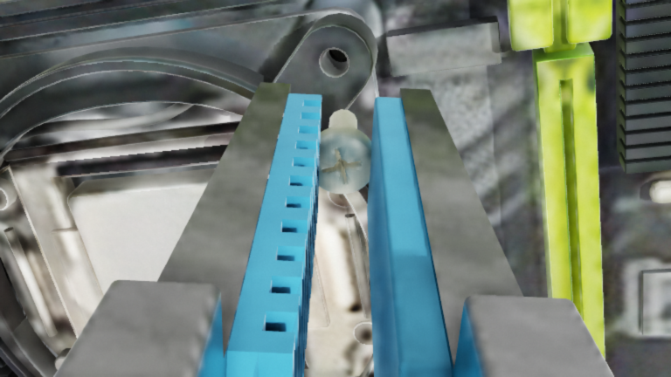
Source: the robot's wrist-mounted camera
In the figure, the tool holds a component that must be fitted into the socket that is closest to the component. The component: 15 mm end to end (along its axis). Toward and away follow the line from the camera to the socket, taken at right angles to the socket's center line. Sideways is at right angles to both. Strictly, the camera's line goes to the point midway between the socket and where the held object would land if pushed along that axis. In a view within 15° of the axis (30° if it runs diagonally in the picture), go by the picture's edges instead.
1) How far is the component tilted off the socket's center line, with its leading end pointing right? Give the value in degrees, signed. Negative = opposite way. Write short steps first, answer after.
Leading end at [343, 121]
10 mm back along its center line: [342, 149]
If it were straight, that would be at [331, 150]
The difference has a component of 9.3 px right
At about 7.84 px/mm, that's 9.3 / 7.84 = 1.2 mm
Its tail end leans asin(1.2 / 10) = 7° that way, so its leading end points left
Final answer: -7
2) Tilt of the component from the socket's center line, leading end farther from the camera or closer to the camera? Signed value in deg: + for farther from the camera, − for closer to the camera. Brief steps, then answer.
Leading end at [343, 121]
10 mm back along its center line: [342, 149]
If it were straight, that would be at [331, 150]
The difference has a component of 4.5 px closer to the camera
At about 7.1 px/mm, that's 4.5 / 7.1 = 0.6 mm
Its tail end leans asin(0.6 / 10) = 3° that way, so its leading end points farther from the camera
Final answer: 3
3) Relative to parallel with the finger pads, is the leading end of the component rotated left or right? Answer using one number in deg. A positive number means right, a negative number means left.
0
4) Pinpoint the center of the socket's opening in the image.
[334, 62]
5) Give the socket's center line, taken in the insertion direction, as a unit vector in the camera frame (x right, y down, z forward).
[0.16, -0.45, 0.88]
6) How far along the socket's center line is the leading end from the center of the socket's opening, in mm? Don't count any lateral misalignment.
12.2 mm
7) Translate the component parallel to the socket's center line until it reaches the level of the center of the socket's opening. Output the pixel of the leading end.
[354, 93]
